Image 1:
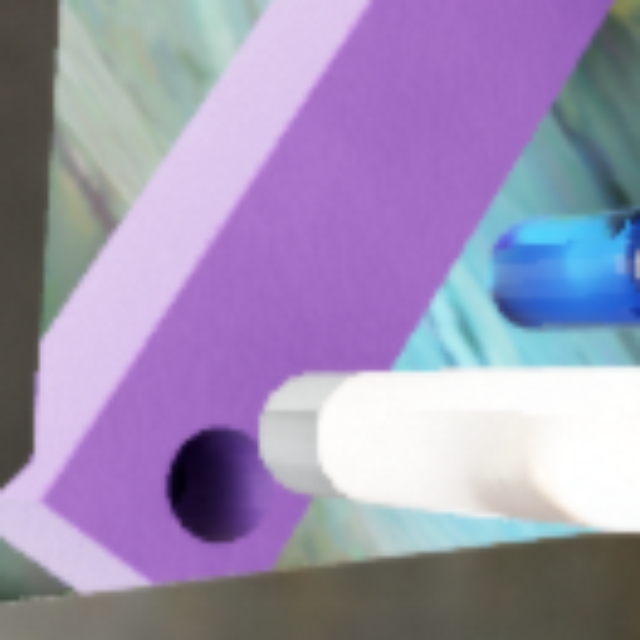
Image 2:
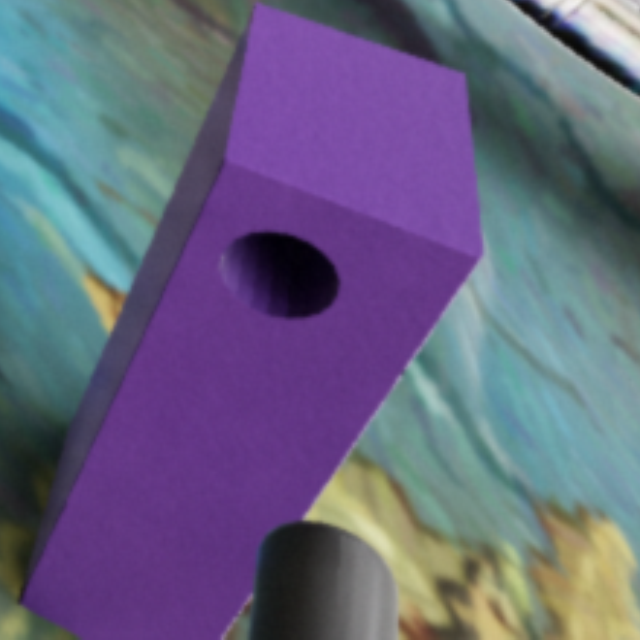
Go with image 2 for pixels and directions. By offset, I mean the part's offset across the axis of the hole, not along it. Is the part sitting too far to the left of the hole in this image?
No
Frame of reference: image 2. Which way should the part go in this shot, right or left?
It should go left.
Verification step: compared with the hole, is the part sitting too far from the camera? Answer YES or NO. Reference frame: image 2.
YES
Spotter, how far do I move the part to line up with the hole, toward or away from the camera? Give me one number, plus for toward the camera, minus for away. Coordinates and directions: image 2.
+4.0 mm
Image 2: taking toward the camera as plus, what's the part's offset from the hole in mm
-4.0 mm
